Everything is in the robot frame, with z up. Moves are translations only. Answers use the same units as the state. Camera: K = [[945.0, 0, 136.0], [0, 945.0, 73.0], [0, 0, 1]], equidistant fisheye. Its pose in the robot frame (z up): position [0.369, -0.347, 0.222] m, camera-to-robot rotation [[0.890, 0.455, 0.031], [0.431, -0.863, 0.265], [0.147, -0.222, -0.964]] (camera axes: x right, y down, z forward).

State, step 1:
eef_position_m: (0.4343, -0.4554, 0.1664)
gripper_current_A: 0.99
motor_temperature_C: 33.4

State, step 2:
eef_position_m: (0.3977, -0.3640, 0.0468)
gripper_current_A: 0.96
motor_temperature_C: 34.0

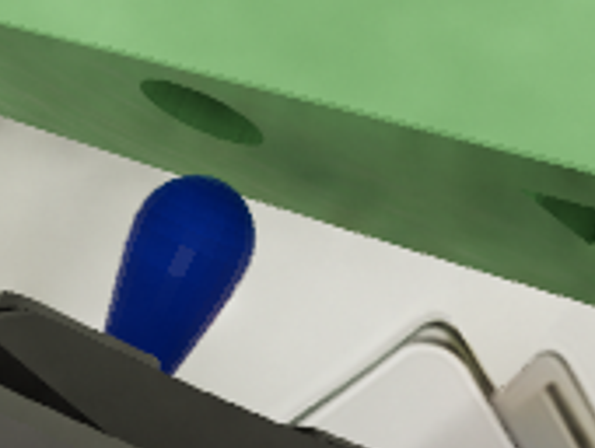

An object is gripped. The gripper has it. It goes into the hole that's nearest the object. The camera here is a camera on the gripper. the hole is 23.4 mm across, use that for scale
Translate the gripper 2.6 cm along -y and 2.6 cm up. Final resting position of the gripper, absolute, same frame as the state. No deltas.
(0.3977, -0.3900, 0.0728)
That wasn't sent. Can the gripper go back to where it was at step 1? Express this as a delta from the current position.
(0.0366, -0.0914, 0.1196)
